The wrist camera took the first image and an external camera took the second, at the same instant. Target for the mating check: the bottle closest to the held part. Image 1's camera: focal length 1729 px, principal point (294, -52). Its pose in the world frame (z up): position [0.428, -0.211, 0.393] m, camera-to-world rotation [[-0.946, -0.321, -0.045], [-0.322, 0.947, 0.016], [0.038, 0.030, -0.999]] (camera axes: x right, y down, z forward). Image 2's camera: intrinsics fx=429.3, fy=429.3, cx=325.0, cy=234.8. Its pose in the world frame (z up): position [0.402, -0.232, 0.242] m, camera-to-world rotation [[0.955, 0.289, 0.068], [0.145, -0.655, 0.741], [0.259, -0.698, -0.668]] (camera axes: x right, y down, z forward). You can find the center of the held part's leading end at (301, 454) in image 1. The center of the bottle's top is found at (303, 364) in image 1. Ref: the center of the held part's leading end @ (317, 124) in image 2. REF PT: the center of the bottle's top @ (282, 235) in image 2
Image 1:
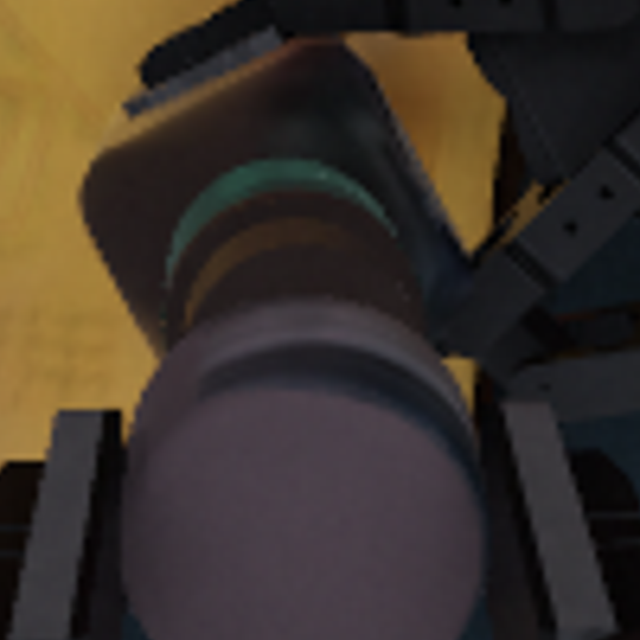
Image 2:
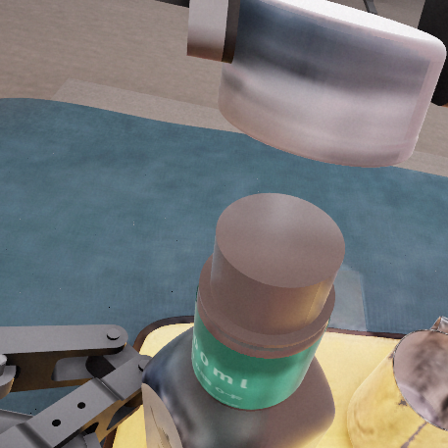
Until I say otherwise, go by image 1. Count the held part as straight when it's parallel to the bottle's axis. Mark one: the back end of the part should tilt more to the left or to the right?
right

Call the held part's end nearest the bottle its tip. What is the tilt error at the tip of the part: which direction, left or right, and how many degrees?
Right, 3°

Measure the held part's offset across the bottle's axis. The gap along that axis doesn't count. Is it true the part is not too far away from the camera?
No

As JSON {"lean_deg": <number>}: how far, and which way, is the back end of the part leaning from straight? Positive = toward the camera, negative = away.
{"lean_deg": -11}
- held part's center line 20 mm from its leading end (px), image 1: (305, 554)
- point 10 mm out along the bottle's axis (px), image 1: (306, 386)
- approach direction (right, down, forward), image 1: [-0.04, -0.03, 1.00]
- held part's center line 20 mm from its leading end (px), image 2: (343, 15)
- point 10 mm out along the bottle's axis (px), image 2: (291, 204)
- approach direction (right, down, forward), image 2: [-0.26, 0.70, 0.67]
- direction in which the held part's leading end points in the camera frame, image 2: [-0.24, 0.82, 0.51]
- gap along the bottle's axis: 29.9 mm
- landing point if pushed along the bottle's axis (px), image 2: (287, 229)
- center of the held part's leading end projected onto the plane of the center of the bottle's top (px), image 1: (292, 380)
